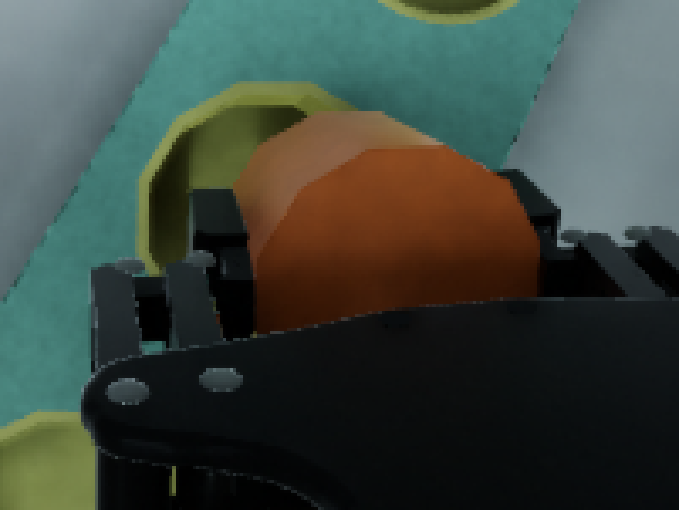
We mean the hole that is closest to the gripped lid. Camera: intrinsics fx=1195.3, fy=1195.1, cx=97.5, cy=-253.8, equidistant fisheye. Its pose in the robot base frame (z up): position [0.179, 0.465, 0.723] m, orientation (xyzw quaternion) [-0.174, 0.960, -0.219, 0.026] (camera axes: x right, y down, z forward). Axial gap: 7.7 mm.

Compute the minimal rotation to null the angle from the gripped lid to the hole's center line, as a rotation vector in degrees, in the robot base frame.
[15, 5, 0]
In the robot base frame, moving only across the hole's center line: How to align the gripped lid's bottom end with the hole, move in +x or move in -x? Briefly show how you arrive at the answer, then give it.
Move right ≈ -10.4 mm, along [-0.94, -0.35, 0.00]
Move down in the image ≈ -3.1 mm, along [-0.35, 0.94, 0.00]
x: -10.4 × -0.94 + -3.1 × -0.35 = 10.9 mm
Answer: +x
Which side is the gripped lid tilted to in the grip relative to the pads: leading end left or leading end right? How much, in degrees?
0°
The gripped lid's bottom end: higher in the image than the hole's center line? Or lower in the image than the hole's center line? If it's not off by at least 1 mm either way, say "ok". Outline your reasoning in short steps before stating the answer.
Leading end at [343, 229], hole at [276, 216]
Gap along the axis ≈ 7.7 mm
Pushed straight in, it lands at [333, 231]
Its miss has a component of 16.7 px down in the image
Scale that way ≈ 5.44 px/mm
Offset = 16.7 / 5.44 = 3.1 mm
Answer: lower
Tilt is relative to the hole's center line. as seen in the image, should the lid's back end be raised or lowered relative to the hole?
it should be raised.
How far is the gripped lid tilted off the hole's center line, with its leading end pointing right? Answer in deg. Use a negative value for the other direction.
1
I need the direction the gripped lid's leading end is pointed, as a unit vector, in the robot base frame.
[0.08, -0.25, -0.96]
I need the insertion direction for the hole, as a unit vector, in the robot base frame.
[0.00, 0.00, -1.00]
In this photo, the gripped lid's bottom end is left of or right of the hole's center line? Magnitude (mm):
10.4 mm right
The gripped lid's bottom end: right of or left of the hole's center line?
right
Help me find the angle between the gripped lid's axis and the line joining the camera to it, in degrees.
18
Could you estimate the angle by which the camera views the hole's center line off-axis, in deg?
10
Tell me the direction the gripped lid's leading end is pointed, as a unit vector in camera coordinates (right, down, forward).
[-0.01, 0.17, 0.99]
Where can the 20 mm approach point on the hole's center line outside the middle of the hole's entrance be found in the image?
[296, 210]
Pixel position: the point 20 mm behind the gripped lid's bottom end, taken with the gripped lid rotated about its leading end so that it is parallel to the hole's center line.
[371, 223]
